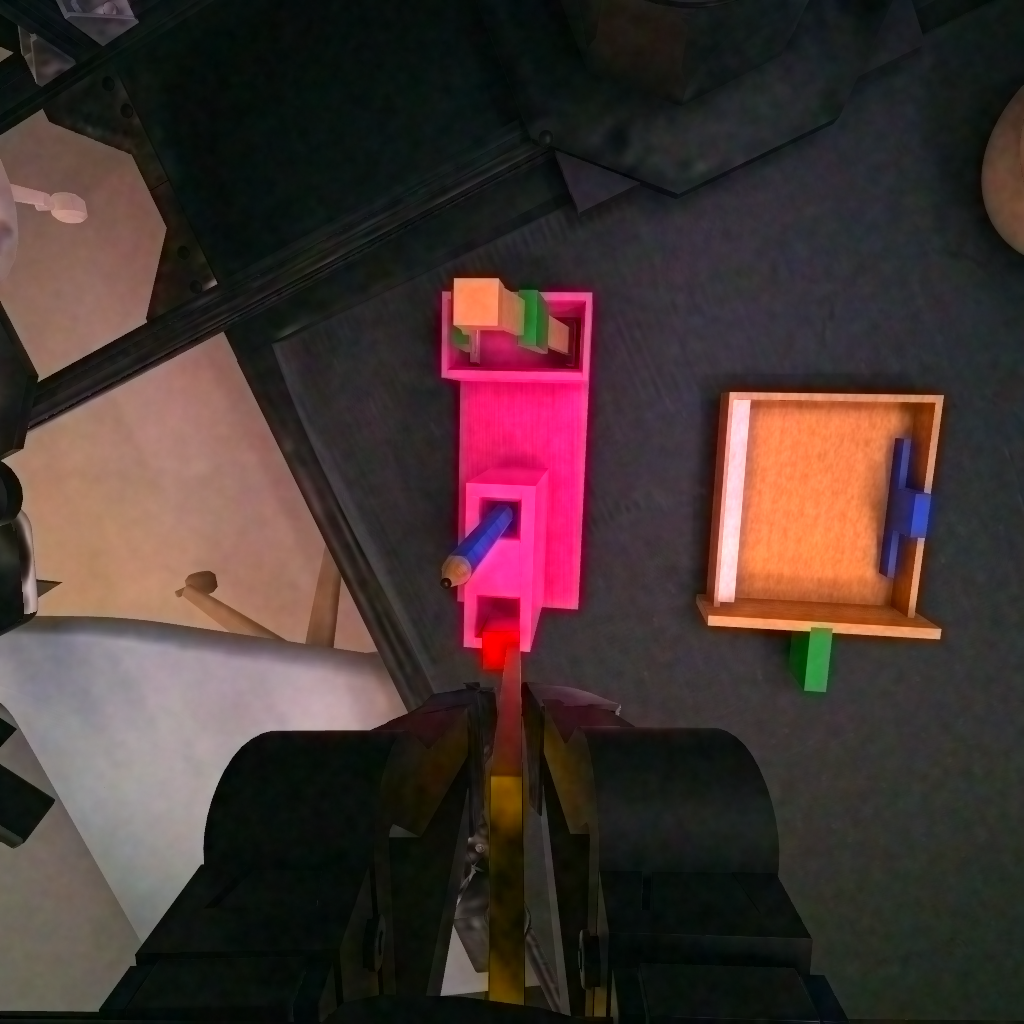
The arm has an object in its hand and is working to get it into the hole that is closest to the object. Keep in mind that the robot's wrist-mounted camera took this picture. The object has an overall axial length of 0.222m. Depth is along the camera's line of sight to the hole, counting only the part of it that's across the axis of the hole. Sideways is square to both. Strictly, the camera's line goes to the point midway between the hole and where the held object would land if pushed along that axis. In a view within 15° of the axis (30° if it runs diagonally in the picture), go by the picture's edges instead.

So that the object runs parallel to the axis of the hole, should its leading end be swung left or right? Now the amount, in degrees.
Right, 1°
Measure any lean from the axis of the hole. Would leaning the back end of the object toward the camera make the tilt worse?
Yes
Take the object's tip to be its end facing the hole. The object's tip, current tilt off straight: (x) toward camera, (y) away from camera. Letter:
y
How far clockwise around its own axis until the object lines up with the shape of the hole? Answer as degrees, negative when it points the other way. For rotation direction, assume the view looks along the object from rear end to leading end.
3
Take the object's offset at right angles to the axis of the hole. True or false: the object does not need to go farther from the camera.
True
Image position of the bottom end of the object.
(504, 632)
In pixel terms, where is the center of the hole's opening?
(497, 617)
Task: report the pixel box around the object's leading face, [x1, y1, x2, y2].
[489, 617, 519, 648]
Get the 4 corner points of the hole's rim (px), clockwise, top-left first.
(476, 594), (519, 597), (518, 639), (475, 636)
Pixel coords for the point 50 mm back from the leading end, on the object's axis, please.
(501, 646)
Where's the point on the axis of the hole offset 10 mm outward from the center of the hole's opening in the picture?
(494, 624)
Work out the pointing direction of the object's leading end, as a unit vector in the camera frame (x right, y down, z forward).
[0.01, 0.08, 1.00]
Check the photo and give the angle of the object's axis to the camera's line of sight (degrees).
7°
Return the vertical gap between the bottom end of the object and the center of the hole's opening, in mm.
5.6 mm
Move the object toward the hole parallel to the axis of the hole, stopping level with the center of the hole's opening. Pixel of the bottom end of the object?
(506, 628)
